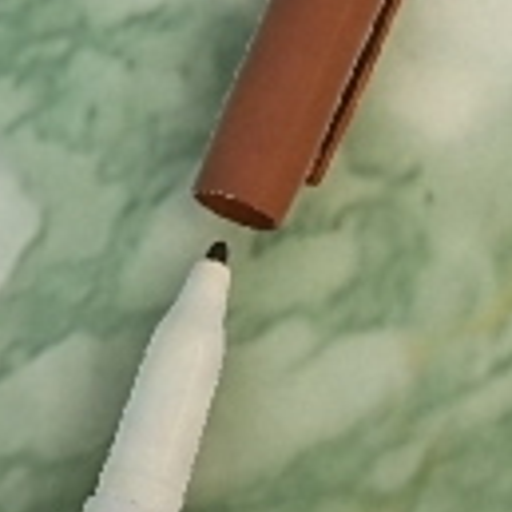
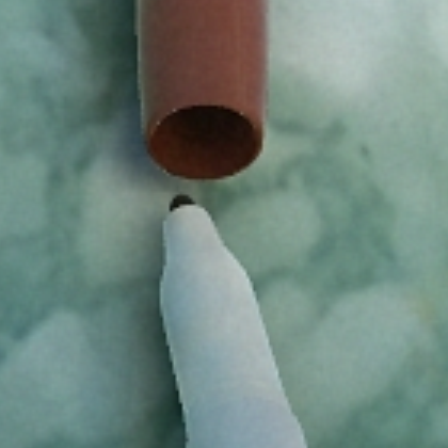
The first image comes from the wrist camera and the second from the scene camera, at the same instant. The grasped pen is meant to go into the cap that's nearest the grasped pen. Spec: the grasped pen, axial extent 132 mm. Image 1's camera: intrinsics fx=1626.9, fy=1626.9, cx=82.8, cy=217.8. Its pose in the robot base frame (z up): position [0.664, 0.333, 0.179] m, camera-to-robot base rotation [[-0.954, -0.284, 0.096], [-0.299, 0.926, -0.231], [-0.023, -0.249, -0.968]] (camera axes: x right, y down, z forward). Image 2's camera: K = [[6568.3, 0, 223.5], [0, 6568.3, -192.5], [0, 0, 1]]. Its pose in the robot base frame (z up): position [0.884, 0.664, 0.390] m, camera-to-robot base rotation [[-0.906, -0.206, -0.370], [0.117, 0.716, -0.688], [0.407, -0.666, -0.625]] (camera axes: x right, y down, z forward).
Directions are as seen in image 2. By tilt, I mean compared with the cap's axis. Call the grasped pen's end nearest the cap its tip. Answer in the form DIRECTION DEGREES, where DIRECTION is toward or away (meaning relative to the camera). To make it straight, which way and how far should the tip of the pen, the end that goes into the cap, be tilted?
toward 7.7
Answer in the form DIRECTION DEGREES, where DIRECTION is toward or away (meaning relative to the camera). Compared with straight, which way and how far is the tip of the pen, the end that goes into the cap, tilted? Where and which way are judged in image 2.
away 7.7
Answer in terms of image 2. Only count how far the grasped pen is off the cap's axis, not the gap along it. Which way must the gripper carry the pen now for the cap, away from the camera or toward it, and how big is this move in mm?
Toward the camera, 4.4 mm.
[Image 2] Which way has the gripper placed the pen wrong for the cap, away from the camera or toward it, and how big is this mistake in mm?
Away from the camera, 4.4 mm.
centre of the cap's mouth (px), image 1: (234, 211)
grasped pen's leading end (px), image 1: (222, 241)
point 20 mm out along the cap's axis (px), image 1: (163, 378)
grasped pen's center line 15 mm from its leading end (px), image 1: (182, 361)
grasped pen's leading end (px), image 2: (180, 197)
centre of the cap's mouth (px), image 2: (204, 142)
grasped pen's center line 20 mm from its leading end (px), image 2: (218, 344)
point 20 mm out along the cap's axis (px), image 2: (206, 312)
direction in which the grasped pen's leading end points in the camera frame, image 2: [-0.17, -0.58, 0.79]
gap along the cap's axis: 2.5 mm
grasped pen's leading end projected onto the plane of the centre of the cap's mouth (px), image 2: (179, 176)
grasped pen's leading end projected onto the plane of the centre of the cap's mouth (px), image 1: (230, 221)
